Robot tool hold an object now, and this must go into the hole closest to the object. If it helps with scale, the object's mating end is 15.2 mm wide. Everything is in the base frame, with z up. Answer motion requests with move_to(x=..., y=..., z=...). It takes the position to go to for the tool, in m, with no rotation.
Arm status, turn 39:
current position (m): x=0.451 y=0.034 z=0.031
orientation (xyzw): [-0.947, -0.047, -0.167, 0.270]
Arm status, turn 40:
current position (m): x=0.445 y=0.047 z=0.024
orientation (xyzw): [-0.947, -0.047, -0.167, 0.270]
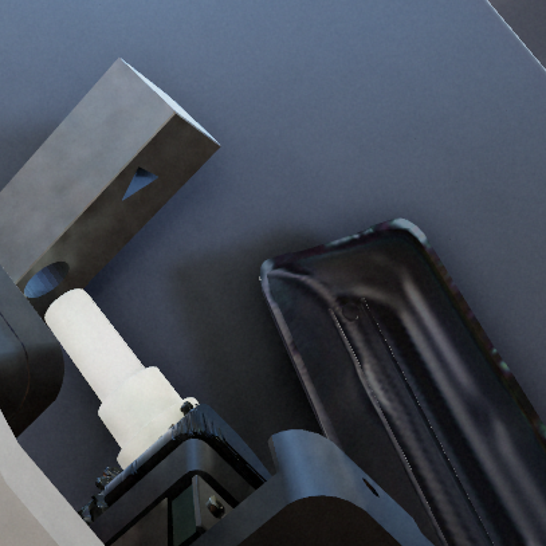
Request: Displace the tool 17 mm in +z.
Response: move_to(x=0.445, y=0.047, z=0.041)
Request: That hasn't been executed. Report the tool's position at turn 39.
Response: x=0.451 y=0.034 z=0.031
